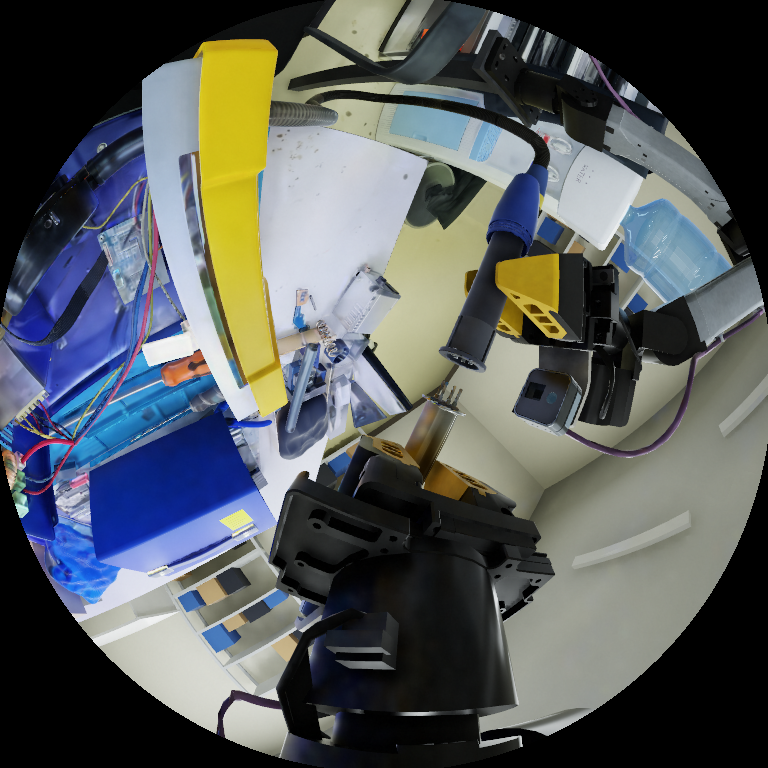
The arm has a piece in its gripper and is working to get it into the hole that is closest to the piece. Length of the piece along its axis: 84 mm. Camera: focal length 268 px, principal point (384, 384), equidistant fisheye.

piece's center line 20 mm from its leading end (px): (439, 415)

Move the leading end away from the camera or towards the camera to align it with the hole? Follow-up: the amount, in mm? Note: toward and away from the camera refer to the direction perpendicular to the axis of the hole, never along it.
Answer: Can't tell exactly from this view: somewhere between 11 mm towards and 2 mm away. I'd look again from closer, or from another side.
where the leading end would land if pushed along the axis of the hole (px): (462, 363)
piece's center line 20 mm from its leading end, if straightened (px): (439, 415)
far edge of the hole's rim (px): (460, 364)
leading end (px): (453, 384)
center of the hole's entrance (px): (461, 361)

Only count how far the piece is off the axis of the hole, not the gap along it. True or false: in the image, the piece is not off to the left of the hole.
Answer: True

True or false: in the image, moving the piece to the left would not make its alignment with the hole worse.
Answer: True

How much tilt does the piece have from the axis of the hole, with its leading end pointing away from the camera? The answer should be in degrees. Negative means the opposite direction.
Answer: -5

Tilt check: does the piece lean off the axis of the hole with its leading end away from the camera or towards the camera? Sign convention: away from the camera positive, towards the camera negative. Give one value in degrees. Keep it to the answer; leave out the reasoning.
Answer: -5
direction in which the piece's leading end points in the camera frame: [0.41, -0.91, -0.09]
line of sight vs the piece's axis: 89 degrees
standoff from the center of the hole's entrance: 14 mm
